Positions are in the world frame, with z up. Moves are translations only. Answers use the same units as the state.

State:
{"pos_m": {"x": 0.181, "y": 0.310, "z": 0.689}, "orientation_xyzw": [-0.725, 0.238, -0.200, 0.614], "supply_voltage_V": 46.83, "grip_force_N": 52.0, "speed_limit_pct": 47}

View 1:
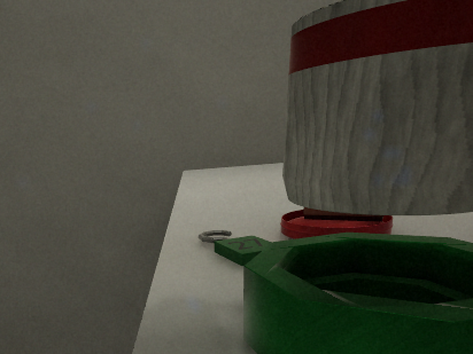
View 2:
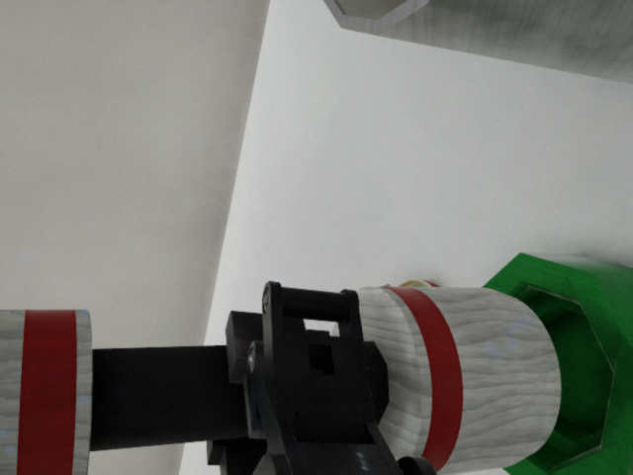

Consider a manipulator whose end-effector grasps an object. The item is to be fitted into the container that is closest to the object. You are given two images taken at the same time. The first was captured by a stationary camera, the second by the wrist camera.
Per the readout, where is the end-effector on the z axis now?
0.689 m

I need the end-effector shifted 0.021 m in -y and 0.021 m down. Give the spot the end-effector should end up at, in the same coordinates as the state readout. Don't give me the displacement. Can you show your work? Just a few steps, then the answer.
Now at {"x": 0.181, "y": 0.310, "z": 0.689}
Move by {"x": 0.000, "y": -0.021, "z": -0.021}
x: 0.181 + 0.000 = 0.181
y: 0.310 - 0.021 = 0.289
z: 0.689 - 0.021 = 0.668
Answer: {"x": 0.181, "y": 0.289, "z": 0.668}

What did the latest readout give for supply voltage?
46.83 V

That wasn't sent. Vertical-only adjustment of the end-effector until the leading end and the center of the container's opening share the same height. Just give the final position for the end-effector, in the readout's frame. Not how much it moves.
{"x": 0.181, "y": 0.310, "z": 0.667}
